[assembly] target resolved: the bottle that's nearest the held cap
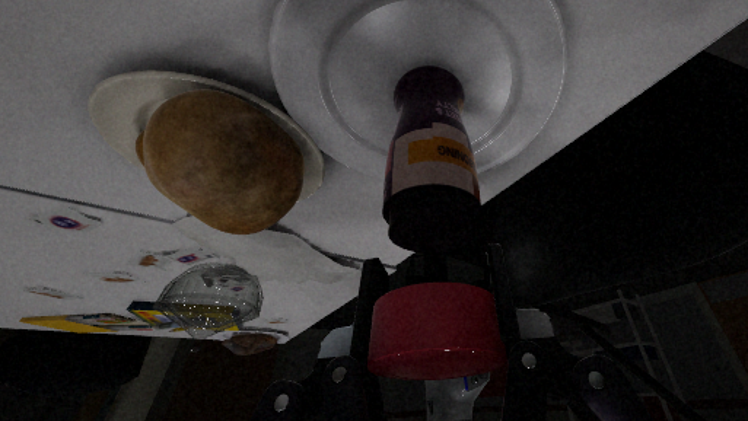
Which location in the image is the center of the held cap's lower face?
[435, 307]

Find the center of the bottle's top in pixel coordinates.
[432, 235]

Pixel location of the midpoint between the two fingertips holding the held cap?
[434, 256]

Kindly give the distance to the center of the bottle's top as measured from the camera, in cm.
14.1 cm

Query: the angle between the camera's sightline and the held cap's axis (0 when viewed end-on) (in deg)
71

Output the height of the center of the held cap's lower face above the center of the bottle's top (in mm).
33.0

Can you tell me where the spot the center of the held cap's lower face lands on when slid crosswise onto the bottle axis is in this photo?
[434, 307]

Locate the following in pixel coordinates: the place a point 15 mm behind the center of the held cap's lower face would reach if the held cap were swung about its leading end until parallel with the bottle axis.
[436, 349]

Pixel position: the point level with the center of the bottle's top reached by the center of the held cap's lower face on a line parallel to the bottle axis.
[433, 234]

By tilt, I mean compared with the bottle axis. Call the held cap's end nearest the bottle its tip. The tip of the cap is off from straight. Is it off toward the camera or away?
away

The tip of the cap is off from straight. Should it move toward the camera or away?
toward
